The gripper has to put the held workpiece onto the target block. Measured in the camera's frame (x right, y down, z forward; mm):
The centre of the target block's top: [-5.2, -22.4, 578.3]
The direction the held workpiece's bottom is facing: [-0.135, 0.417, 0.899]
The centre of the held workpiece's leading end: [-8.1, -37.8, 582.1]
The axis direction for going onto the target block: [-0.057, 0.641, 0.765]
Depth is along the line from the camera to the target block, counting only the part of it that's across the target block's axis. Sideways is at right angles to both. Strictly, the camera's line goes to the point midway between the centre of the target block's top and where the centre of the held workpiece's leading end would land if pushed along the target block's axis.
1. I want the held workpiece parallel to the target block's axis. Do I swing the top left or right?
Left
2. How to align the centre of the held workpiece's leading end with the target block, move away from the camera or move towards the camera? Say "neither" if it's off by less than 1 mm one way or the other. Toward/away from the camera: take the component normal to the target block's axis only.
Towards
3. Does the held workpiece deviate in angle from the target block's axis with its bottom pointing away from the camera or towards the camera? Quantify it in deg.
15° away
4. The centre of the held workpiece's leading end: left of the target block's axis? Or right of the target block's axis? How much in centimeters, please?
0.39 cm left
